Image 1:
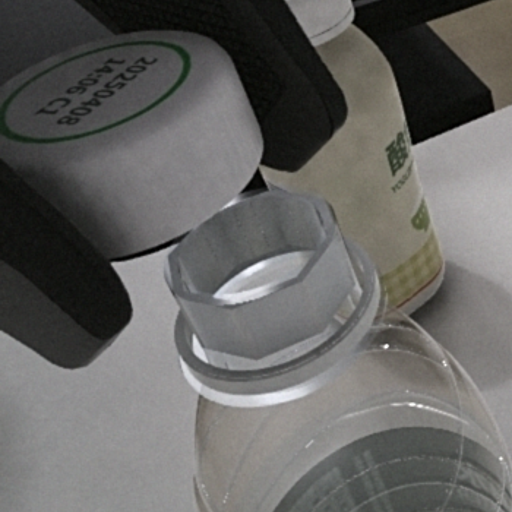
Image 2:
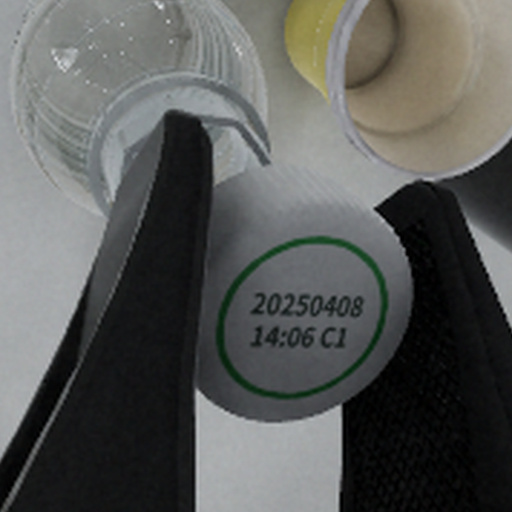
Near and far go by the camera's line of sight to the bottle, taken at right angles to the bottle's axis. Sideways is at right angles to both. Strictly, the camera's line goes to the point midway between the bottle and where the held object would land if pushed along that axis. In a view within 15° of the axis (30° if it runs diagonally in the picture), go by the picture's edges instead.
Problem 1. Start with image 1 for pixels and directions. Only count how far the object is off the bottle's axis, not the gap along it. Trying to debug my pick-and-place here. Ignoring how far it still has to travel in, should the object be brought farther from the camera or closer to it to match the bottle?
Farther
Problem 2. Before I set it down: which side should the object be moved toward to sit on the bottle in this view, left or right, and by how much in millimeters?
Right, 9 millimeters
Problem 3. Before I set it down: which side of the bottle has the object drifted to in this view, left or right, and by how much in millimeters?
Left, 9 millimeters
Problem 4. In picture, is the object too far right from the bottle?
No
